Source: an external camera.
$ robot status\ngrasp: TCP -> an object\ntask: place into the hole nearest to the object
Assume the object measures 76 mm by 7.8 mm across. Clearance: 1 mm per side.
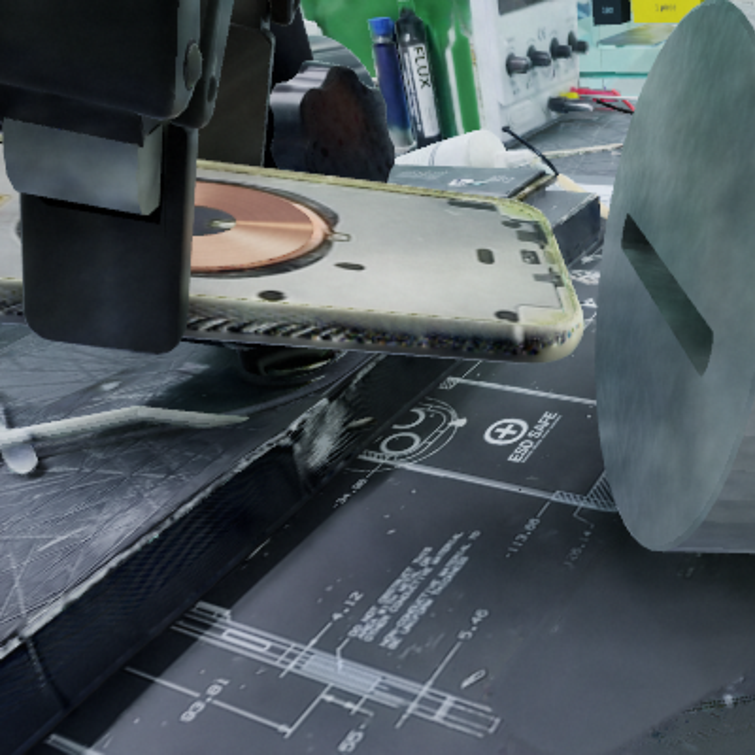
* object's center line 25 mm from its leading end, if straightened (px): [448, 260]
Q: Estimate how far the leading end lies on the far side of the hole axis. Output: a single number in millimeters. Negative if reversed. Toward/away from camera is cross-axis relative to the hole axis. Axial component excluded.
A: -1.8
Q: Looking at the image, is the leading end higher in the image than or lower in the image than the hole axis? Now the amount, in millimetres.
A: 0.0 mm
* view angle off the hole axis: 73°
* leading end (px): [564, 272]
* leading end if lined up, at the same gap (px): [562, 272]
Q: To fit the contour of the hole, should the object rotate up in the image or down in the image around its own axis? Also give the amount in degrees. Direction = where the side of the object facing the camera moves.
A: 2° up
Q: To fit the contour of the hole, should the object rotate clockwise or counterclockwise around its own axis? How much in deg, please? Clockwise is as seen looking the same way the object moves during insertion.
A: 2° counterclockwise
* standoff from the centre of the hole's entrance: 22.4 mm
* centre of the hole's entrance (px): [658, 282]
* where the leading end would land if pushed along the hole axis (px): [661, 282]
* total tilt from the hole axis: 0°
